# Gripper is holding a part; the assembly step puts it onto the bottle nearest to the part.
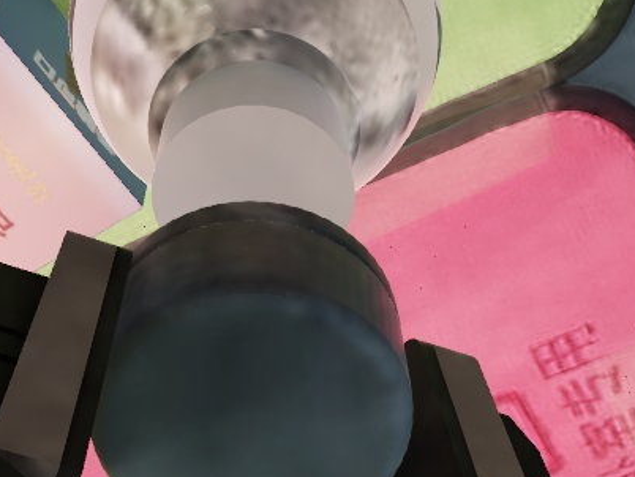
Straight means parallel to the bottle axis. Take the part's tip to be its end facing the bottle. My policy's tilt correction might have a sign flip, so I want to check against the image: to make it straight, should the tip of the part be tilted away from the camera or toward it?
The tip should be tilted toward the camera.
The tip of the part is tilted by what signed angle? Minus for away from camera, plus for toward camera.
-4.0°
